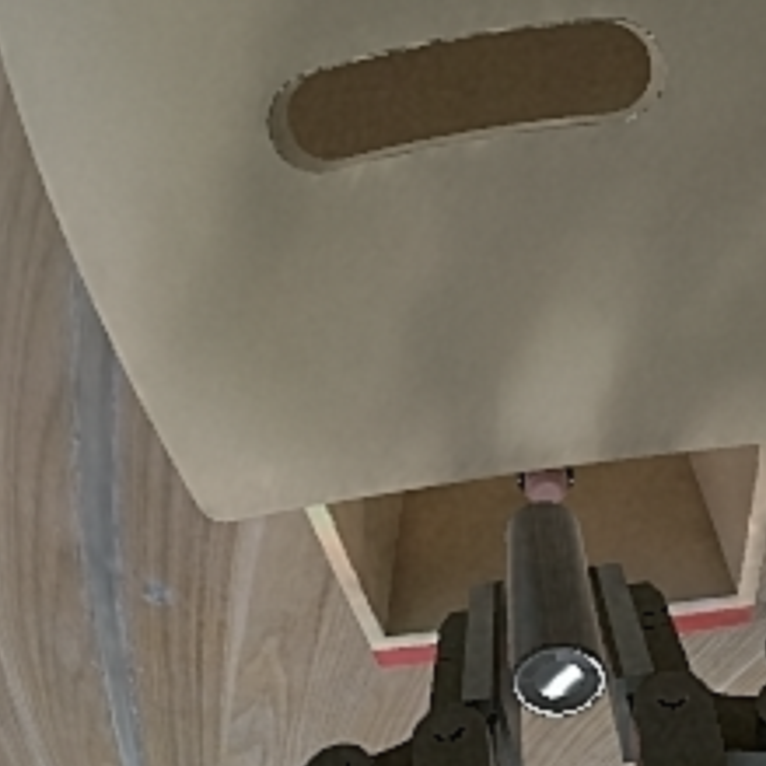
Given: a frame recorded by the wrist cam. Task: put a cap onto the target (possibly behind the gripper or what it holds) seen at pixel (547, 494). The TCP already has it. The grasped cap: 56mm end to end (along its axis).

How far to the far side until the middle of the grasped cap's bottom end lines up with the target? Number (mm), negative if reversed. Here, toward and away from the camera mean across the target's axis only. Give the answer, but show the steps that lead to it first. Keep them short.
Leading end at (543,533), target at (547,494)
Gap along the axis ≈ 12.6 mm
Pushed straight on, it lands at (540,501)
Its miss has a component of 6.9 px to the far side
Scale that way ≈ 2.89 px/mm
Offset = 6.9 / 2.89 = 2.4 mm
So: -2.4

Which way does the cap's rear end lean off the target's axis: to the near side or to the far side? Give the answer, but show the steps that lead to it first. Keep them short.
If it were straight, the cap would be seen about 43° from end-on
It's seen about 29° from end-on
Its rear end leans 43 - 29 = 14° to the near side, so its leading end points to the far side
So: near side

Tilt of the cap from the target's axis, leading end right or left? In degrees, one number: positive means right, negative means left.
-1

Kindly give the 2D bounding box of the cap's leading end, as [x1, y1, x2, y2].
[506, 500, 579, 564]

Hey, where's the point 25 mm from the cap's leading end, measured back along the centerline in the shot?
(549,588)

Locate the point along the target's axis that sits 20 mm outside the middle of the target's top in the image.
(552,546)

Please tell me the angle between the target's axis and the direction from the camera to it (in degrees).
39

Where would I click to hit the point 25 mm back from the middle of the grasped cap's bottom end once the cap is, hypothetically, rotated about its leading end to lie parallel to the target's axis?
(549,608)

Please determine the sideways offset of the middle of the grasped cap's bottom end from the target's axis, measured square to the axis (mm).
3.1
